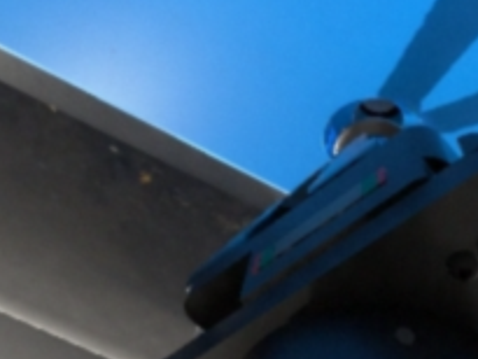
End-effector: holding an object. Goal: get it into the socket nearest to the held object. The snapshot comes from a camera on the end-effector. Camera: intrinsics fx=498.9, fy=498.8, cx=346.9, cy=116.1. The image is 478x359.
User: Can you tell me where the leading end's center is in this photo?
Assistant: (374, 151)
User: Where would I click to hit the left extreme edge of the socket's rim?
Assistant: (324, 135)
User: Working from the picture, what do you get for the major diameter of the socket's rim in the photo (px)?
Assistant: 103 px
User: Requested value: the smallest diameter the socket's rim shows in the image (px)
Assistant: 81 px
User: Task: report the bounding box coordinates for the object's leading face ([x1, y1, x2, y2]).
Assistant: [335, 116, 414, 182]
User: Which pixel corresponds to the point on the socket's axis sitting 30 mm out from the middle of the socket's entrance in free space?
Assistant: (368, 196)
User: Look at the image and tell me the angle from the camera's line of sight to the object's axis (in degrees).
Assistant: 34 deg
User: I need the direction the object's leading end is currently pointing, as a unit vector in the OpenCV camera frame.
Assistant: [0.09, -0.50, 0.86]
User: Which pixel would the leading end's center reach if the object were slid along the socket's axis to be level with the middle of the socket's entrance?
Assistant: (375, 141)
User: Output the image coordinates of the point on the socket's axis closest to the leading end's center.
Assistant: (374, 151)
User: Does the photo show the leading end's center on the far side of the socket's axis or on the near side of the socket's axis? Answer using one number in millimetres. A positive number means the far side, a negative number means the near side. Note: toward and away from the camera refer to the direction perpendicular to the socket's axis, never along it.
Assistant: -0.4
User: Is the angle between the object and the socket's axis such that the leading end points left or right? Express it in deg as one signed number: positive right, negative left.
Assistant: -2
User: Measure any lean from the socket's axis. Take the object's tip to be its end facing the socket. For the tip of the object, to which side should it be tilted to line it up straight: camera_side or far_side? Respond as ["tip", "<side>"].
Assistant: ["tip", "camera_side"]
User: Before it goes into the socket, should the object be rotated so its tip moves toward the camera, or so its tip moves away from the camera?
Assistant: It should be rotated so its tip moves toward the camera.
